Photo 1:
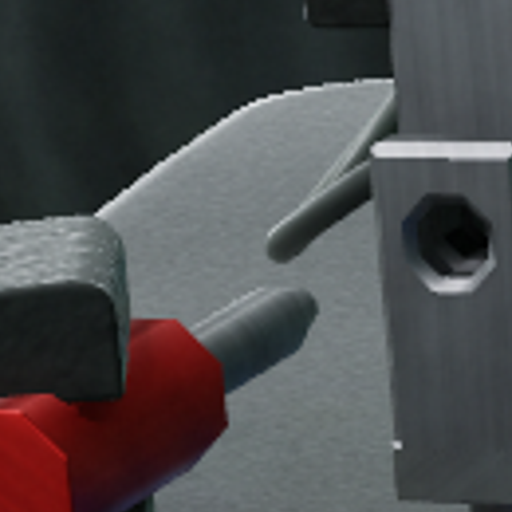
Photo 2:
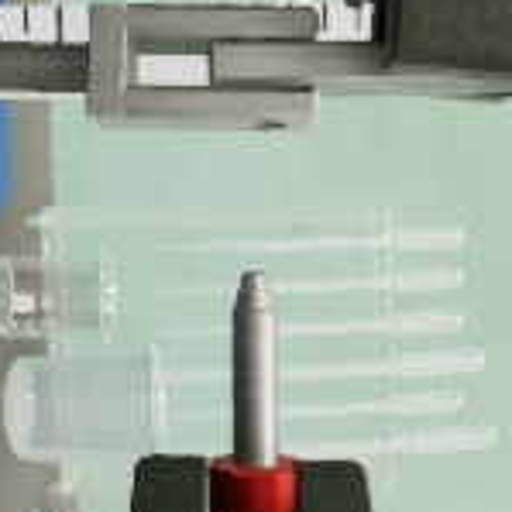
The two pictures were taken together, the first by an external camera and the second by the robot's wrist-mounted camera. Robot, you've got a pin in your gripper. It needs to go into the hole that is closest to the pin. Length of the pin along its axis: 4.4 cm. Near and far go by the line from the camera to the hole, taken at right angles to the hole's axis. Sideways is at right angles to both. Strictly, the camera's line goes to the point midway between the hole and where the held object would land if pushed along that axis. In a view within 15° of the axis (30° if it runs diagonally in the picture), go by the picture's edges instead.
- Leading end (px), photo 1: [301, 305]
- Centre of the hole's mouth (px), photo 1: [449, 242]
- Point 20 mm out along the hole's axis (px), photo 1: [322, 314]
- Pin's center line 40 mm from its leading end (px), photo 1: [26, 471]
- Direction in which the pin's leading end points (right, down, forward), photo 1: [0.44, -0.31, 0.84]
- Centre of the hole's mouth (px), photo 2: [256, 124]
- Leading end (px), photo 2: [254, 271]
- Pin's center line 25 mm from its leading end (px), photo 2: [255, 489]
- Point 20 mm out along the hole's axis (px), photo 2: [256, 298]
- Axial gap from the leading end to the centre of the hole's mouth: 16.9 mm
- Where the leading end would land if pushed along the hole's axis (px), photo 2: [254, 120]
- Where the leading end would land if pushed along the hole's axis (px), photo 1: [408, 245]
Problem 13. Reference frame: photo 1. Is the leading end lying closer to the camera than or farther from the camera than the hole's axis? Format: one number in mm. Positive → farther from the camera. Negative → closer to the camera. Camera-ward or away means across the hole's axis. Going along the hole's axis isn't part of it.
3.0
